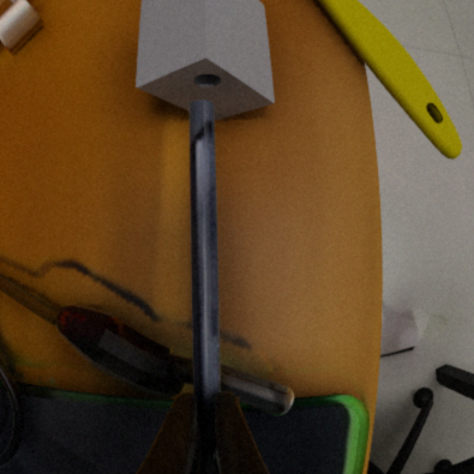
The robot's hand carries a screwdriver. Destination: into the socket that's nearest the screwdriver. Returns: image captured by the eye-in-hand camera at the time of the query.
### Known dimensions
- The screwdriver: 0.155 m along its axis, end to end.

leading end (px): (201, 105)
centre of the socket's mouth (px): (207, 80)
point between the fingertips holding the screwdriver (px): (206, 407)
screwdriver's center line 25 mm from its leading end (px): (203, 190)
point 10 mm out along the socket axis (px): (208, 110)
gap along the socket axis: 9.8 mm
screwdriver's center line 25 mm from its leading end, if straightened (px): (203, 191)
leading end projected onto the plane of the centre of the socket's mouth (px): (200, 75)

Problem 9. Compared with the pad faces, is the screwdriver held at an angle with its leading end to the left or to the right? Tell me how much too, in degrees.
0°

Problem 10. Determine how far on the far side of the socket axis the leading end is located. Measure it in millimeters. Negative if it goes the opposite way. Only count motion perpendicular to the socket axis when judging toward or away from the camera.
-3.6

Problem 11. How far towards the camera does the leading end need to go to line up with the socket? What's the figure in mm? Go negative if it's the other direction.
-3.6

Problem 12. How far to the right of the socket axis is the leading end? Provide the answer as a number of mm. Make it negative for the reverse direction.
-1.9
